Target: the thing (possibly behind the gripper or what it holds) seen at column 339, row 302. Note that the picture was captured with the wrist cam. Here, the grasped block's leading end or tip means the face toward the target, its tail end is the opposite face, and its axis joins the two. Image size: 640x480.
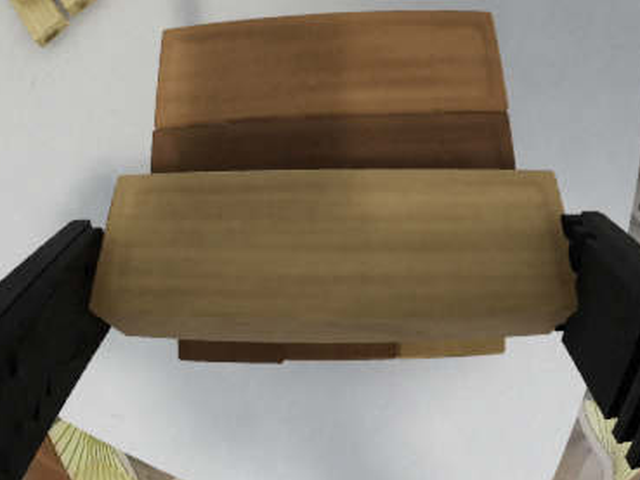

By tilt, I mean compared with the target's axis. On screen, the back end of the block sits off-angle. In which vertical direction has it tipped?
Up

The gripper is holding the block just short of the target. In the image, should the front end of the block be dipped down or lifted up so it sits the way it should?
up

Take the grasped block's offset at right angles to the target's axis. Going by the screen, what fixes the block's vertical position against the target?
Bring it lower

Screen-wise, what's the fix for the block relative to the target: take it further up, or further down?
Take it further down on the screen.
